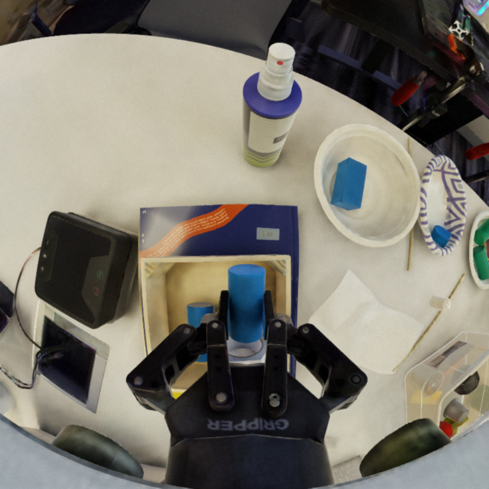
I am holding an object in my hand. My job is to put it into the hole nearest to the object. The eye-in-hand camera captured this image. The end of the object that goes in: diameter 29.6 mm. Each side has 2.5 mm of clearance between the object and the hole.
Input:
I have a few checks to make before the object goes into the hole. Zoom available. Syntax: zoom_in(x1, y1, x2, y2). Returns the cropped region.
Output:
zoom_in(170, 240, 300, 370)
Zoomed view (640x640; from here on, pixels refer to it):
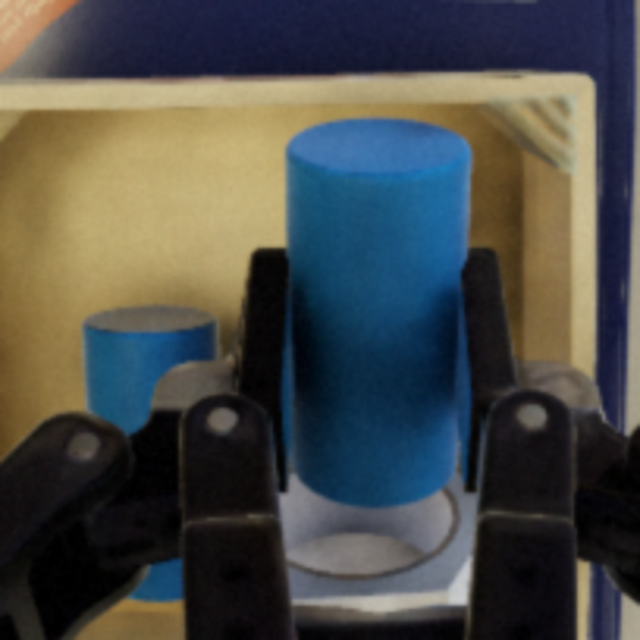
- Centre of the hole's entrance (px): (354, 513)
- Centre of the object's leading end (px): (374, 462)
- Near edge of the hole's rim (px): (354, 574)
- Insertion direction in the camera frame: [0.00, 0.97, 0.23]

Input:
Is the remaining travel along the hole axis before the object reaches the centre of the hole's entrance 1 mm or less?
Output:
No
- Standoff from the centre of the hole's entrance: 8.7 mm
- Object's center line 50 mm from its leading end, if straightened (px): (374, 203)

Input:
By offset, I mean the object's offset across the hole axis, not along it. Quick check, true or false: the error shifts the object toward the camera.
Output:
False

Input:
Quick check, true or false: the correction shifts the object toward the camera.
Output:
True

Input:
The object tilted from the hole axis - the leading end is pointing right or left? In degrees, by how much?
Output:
Left, 1 degree
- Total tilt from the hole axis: 1 degree
